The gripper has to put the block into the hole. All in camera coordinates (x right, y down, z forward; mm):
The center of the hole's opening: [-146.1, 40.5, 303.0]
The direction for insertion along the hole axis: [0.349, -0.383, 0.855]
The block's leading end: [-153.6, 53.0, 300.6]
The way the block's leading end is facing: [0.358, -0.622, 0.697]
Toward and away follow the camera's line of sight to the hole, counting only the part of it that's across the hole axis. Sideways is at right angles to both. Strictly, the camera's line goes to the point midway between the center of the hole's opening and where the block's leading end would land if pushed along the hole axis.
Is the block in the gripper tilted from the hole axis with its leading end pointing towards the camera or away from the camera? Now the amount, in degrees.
11 degrees towards

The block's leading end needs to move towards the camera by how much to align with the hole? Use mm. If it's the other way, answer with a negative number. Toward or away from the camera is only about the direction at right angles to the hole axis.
9.7

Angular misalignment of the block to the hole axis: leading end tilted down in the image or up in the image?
Up

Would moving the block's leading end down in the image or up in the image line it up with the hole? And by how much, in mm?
5.8 mm up
